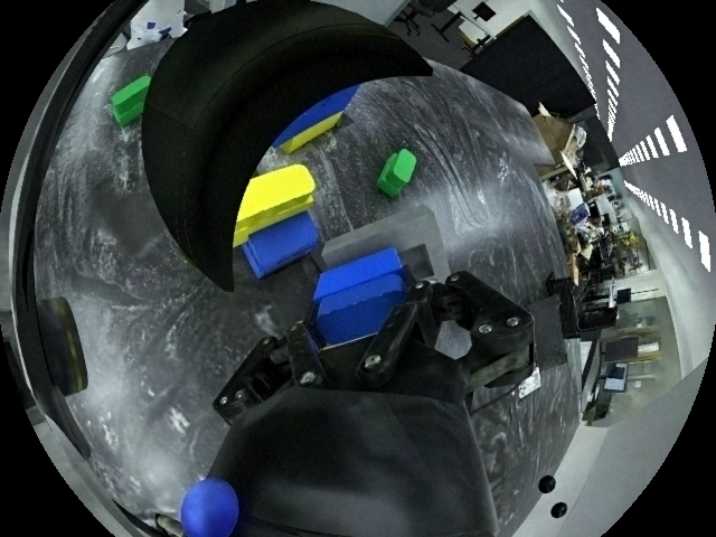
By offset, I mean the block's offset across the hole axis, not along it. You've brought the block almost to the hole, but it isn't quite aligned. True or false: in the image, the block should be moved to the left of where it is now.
False
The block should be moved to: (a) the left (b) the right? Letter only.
b
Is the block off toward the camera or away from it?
toward
